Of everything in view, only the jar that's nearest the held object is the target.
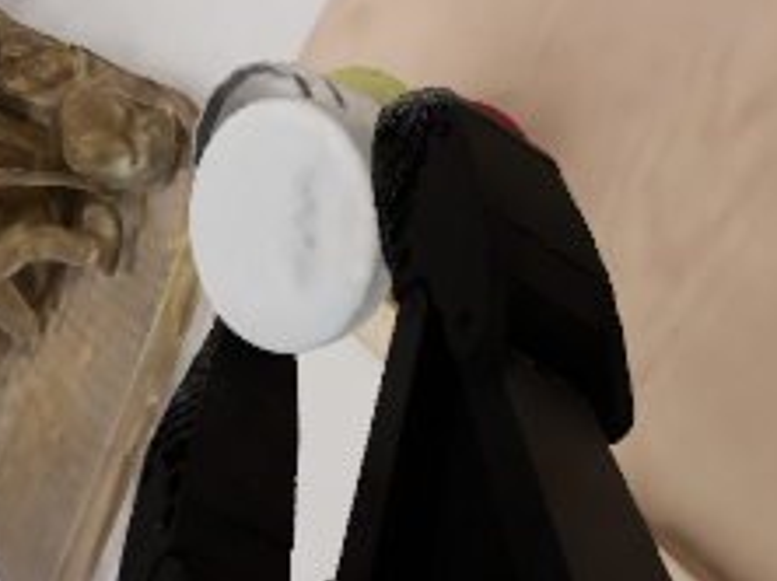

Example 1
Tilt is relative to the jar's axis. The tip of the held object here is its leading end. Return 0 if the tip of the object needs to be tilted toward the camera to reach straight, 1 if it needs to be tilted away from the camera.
0
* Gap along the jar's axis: 2.8 cm
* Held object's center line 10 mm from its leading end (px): (274, 219)
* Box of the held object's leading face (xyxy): [215, 97, 401, 345]

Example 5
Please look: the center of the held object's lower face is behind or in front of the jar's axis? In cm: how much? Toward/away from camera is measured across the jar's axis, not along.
In front, 5.3 cm
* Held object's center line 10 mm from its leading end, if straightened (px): (274, 210)
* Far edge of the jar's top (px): (195, 124)
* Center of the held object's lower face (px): (299, 216)
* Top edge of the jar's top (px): (267, 60)
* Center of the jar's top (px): (246, 136)

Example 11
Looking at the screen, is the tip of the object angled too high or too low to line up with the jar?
Too high

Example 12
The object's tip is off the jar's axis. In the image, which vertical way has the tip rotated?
Up
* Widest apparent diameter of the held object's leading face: 248 px
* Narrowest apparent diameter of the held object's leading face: 185 px
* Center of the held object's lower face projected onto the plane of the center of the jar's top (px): (360, 229)
